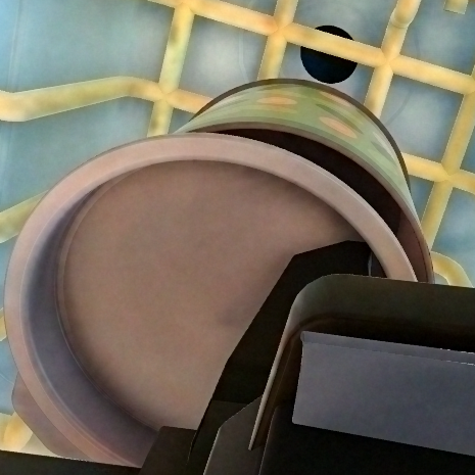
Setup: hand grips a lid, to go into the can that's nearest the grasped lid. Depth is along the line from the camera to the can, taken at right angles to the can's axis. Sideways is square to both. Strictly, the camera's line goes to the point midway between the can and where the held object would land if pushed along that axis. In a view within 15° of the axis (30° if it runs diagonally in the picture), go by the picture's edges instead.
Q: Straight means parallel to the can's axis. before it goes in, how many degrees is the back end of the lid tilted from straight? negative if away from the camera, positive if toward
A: -4°

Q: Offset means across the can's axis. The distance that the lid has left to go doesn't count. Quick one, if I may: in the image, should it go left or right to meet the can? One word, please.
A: right
